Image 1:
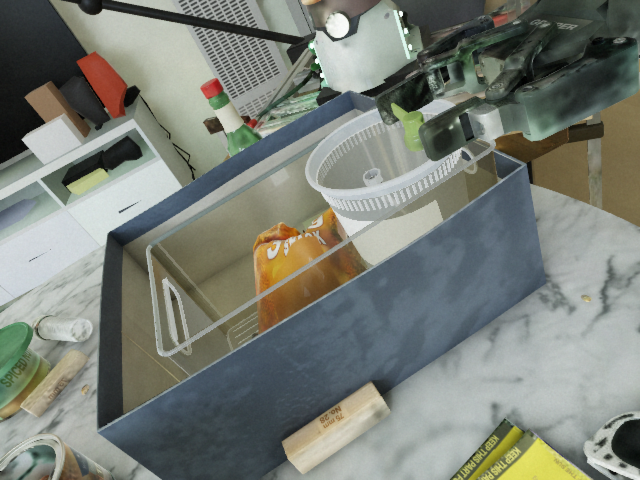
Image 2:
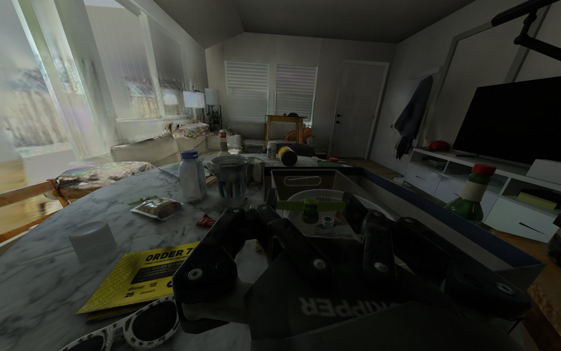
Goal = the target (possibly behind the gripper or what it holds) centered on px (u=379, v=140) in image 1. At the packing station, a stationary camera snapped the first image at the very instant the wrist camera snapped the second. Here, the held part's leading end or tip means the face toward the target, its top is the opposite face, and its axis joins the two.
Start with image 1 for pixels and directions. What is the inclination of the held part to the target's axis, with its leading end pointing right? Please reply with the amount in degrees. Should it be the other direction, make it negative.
-1
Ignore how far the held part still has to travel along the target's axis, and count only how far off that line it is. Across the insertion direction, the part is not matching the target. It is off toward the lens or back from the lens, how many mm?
Toward the lens, 27.6 mm.
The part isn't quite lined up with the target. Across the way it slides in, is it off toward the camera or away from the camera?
toward
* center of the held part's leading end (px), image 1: [419, 145]
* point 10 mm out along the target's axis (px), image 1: [374, 128]
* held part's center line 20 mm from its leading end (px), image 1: [412, 118]
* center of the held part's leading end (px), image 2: [309, 220]
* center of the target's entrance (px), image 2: [337, 212]
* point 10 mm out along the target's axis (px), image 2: [338, 203]
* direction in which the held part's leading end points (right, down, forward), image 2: [-0.02, 0.93, 0.37]
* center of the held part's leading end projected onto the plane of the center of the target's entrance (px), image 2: [309, 220]
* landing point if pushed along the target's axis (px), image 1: [420, 145]
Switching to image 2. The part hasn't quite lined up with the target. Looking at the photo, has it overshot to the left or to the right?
It has overshot to the left.
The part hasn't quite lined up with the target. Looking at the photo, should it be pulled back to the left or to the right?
It should be pulled back to the right.
